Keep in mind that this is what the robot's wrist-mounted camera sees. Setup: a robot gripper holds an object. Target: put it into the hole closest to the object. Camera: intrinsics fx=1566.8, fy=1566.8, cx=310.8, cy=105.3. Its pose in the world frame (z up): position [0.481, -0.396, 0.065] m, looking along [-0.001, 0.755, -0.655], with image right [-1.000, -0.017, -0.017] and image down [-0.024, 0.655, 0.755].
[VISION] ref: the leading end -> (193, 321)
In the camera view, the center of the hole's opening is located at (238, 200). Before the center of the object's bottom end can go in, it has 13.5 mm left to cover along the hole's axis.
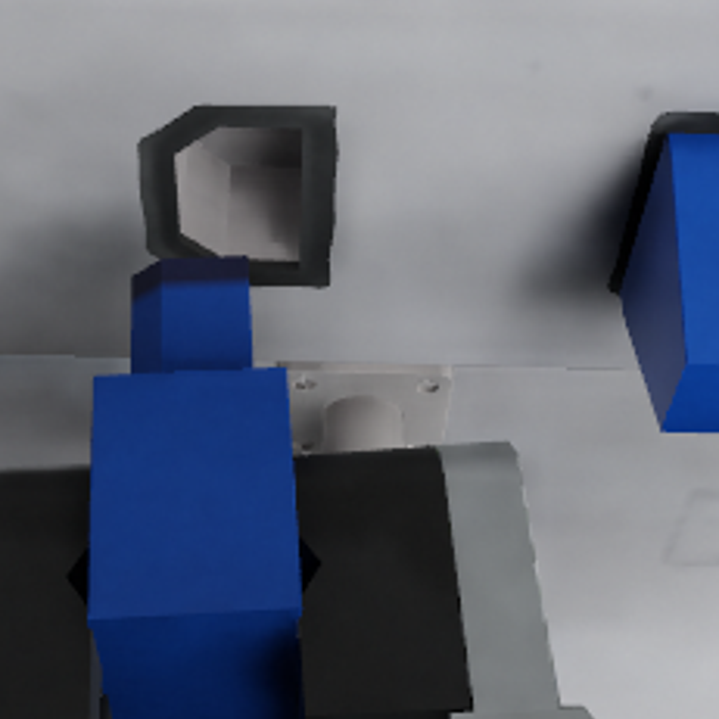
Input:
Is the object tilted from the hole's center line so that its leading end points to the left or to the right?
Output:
Left
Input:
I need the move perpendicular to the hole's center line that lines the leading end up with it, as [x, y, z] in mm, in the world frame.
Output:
[-2.6, 3.1, 0.0]
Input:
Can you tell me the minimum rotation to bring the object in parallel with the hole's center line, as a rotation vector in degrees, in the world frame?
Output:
[1, 5, 0]
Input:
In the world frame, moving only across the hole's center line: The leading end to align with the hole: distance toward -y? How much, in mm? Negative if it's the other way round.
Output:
-3.1
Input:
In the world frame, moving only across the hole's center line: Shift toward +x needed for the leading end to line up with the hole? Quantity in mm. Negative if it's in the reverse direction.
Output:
-2.6
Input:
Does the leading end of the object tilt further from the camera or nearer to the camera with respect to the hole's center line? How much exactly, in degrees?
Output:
1° nearer
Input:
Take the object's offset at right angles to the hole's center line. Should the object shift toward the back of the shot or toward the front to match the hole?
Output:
Toward the back
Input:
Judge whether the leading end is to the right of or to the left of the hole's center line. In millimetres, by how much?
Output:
2.8 mm left
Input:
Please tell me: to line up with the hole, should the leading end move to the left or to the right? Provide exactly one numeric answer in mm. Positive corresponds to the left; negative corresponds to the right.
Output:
-2.8
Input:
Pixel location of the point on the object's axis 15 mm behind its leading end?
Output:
(197, 514)
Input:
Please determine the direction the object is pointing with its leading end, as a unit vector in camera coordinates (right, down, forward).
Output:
[-0.07, -0.77, 0.64]
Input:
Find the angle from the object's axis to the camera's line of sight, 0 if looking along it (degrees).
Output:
58
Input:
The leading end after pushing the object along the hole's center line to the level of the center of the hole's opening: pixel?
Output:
(204, 176)
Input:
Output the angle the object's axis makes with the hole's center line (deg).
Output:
5
